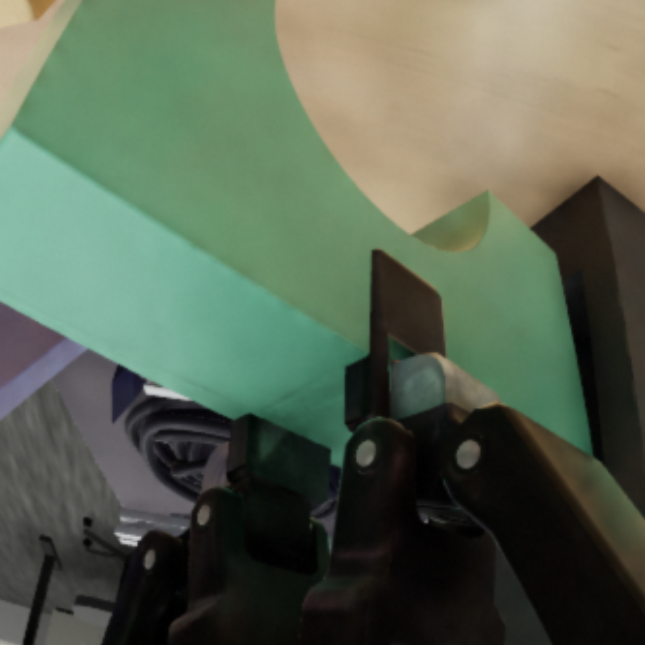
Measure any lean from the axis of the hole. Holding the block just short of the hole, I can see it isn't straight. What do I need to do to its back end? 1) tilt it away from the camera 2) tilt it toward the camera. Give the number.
1
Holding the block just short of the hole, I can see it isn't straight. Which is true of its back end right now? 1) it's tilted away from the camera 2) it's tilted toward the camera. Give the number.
2
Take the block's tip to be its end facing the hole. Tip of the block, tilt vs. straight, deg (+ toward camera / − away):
-13°
